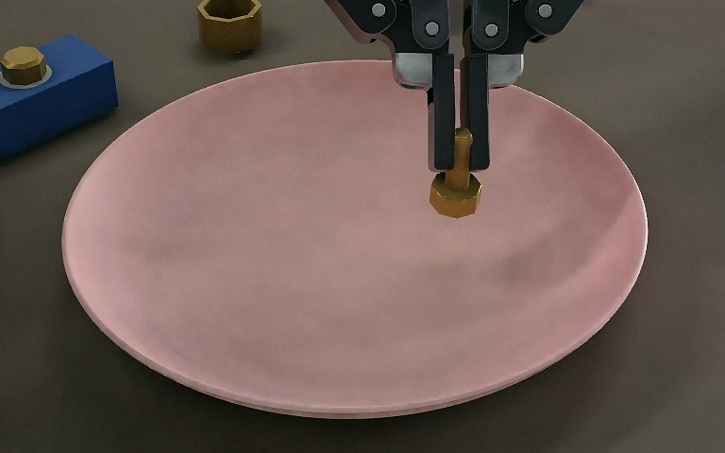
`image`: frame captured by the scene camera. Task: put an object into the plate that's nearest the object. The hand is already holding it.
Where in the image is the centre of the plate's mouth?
(352, 209)
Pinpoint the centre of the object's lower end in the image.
(454, 205)
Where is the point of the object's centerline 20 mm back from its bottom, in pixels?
(459, 158)
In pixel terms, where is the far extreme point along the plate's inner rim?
(359, 64)
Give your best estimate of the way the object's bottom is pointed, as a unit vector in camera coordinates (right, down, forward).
[-0.05, 0.76, 0.65]
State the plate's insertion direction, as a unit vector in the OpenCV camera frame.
[0.01, 0.80, 0.60]
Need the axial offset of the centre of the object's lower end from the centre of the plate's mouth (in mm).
3
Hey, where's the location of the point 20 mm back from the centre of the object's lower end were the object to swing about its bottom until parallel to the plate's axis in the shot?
(455, 156)
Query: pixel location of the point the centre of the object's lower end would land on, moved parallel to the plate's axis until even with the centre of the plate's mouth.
(454, 211)
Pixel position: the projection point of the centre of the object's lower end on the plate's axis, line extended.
(352, 203)
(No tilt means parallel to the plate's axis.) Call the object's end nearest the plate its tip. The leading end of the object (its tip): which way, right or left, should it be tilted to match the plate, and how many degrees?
Right, 3°
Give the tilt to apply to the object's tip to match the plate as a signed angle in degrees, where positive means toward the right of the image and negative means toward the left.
+3°
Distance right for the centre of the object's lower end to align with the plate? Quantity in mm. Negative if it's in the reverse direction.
-35
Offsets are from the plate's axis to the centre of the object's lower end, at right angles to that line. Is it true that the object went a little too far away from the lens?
No
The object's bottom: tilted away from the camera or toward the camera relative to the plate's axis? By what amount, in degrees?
4 degrees away
